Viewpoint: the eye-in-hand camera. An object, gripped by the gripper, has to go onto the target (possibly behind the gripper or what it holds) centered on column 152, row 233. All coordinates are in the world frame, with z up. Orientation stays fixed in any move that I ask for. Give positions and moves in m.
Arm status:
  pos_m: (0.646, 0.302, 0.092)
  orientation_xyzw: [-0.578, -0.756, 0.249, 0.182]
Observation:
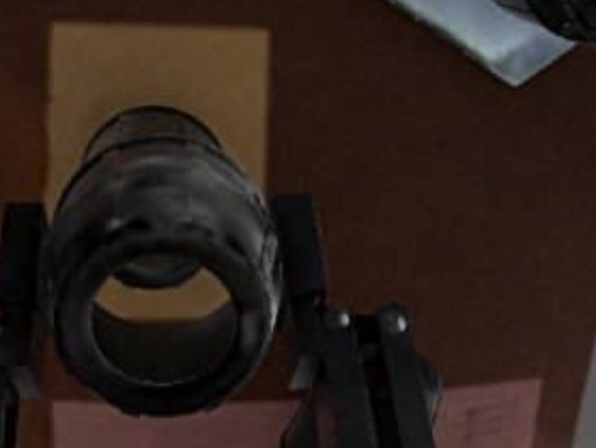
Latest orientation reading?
[-0.578, -0.756, 0.249, 0.182]
